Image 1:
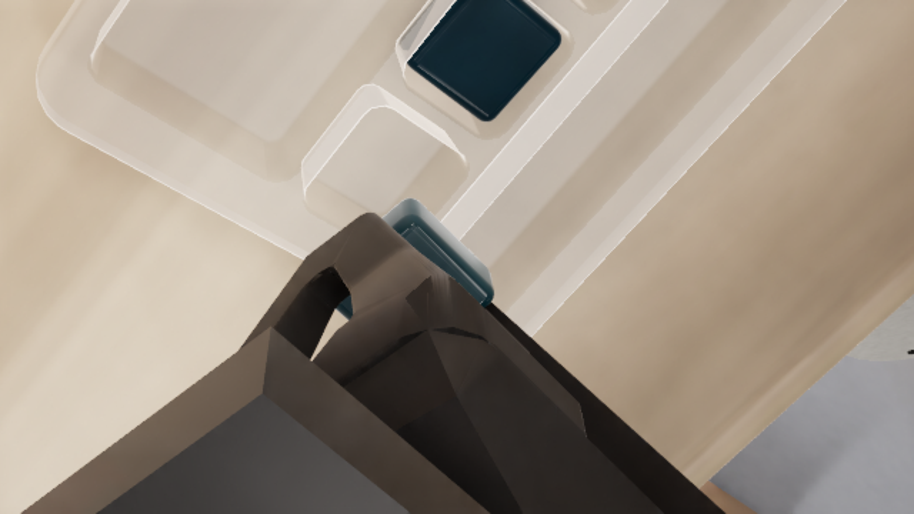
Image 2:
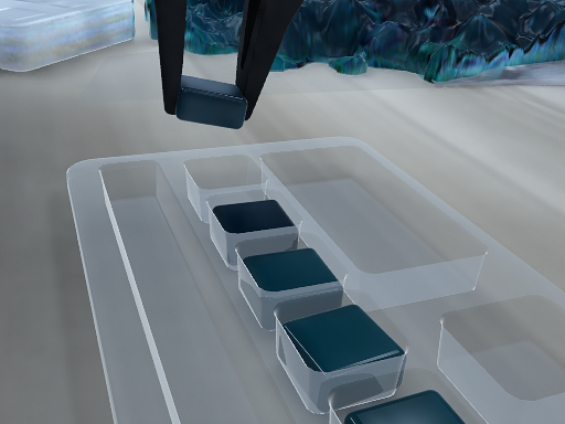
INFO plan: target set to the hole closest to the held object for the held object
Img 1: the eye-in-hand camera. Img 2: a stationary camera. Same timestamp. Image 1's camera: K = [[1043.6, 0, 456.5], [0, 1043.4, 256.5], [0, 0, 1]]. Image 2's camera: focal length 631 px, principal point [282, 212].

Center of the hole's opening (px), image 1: [387, 183]
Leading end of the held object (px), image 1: [407, 269]
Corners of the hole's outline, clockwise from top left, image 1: [377, 99], [476, 164], [395, 259], [295, 202]
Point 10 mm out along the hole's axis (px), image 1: [398, 212]
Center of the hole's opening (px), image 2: [225, 171]
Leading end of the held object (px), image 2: [205, 117]
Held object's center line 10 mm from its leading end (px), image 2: [211, 85]
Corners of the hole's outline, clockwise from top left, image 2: [181, 160], [247, 154], [271, 182], [200, 190]
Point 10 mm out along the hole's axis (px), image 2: [225, 141]
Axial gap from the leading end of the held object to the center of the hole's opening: 16 mm
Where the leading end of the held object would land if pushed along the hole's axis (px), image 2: [205, 165]
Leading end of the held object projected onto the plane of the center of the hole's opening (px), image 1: [389, 219]
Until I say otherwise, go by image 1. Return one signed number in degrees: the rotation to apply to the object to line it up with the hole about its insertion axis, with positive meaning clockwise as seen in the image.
-9
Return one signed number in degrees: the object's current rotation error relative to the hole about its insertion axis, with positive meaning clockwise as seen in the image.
9
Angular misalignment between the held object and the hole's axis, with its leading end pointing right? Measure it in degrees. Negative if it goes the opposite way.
8
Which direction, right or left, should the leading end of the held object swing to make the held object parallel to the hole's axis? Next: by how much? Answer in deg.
Left, 8°
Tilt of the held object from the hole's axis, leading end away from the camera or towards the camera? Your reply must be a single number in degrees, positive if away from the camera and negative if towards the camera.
9
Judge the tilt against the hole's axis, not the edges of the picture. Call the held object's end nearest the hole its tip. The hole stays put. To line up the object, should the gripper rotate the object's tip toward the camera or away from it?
Rotate the tip 9° toward the camera.
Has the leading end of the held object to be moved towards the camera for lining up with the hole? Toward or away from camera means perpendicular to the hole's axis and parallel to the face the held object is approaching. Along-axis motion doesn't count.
Yes
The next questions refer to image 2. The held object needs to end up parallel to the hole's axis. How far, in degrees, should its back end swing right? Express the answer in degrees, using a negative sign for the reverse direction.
-11
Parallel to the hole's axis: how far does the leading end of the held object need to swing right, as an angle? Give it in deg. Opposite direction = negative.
11
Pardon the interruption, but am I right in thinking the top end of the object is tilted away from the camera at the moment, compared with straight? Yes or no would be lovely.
Yes
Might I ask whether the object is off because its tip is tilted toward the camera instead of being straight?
Yes
